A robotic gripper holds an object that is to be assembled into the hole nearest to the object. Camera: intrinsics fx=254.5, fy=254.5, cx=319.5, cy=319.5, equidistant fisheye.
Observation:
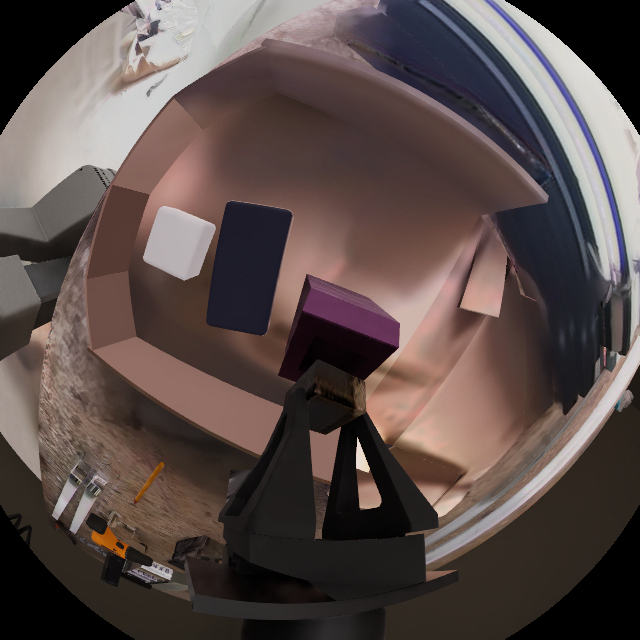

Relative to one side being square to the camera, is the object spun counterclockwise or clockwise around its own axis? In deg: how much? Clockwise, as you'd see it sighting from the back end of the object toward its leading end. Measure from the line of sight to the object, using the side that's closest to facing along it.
Clockwise, 26 degrees
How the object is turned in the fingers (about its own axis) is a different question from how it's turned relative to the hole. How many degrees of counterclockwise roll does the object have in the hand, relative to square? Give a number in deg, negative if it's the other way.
0
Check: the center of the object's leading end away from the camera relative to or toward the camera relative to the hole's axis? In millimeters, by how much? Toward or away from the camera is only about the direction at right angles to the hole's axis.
Toward, 0.5 mm
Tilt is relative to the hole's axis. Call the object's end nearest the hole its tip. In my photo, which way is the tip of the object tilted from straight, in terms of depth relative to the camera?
Away from the camera
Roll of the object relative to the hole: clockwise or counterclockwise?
Clockwise
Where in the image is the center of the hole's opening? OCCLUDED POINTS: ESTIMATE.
(330, 365)
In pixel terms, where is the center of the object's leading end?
(323, 387)
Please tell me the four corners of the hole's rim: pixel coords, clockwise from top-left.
(314, 335), (371, 356), (341, 387), (296, 371)
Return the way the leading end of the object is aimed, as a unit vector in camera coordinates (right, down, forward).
[0.10, -0.68, 0.73]
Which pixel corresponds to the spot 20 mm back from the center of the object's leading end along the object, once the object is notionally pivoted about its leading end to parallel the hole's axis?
(315, 418)
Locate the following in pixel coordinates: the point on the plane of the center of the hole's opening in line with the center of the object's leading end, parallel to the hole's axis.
(329, 364)
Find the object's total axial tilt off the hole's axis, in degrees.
10 degrees
